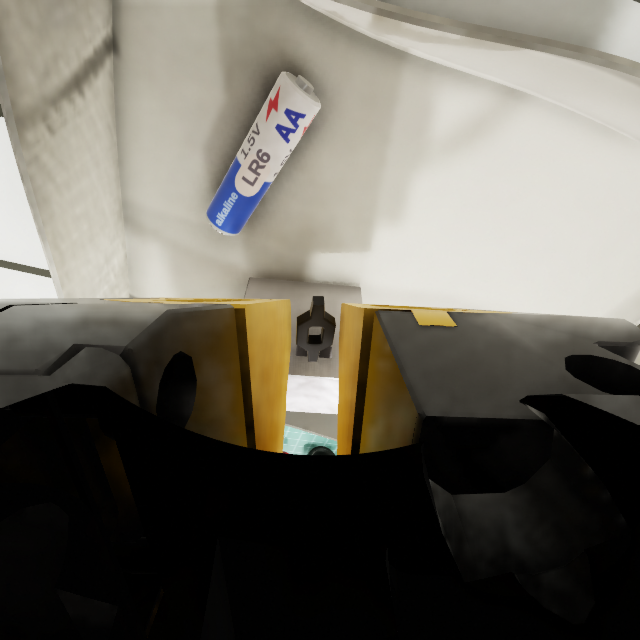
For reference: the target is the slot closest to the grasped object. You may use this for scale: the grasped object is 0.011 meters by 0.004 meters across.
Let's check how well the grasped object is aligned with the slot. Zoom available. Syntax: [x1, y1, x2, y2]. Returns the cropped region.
[250, 290, 380, 420]
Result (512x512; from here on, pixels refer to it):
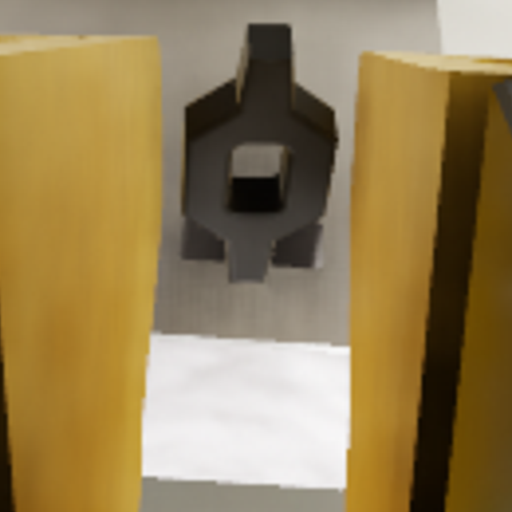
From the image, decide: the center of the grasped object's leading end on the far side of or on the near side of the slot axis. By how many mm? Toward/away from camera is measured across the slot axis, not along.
7.1 mm to the near side
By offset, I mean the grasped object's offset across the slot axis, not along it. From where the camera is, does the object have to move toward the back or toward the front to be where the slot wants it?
back
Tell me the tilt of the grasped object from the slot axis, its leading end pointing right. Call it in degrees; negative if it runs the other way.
0.8
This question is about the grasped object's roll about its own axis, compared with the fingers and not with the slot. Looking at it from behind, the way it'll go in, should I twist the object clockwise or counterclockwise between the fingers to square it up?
clockwise
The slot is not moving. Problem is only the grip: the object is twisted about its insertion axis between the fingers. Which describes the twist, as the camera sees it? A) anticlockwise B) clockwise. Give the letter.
A
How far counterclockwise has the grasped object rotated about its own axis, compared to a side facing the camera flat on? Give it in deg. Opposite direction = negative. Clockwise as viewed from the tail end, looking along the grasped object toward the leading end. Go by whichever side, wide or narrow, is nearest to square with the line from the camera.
7.7
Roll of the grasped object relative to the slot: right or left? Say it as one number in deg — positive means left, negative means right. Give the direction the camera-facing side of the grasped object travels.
-4.5
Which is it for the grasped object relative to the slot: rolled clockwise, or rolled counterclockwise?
Counterclockwise
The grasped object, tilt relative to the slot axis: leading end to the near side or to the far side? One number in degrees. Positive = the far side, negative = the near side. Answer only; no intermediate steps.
-0.3
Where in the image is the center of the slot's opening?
(252, 240)
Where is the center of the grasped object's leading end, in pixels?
(245, 265)
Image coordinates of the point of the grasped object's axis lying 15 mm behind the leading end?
(259, 133)
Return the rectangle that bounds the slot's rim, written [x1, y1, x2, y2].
[179, 211, 323, 269]
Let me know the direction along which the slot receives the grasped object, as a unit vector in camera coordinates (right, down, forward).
[-0.10, 0.71, 0.70]
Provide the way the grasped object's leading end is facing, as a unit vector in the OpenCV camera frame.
[-0.09, 0.72, 0.69]
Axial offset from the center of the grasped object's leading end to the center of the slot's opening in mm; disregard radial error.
5.1 mm
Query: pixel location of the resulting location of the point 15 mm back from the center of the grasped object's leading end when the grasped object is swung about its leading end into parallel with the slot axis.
(262, 134)
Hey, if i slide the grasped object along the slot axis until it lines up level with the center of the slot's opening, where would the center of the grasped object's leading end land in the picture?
(240, 304)
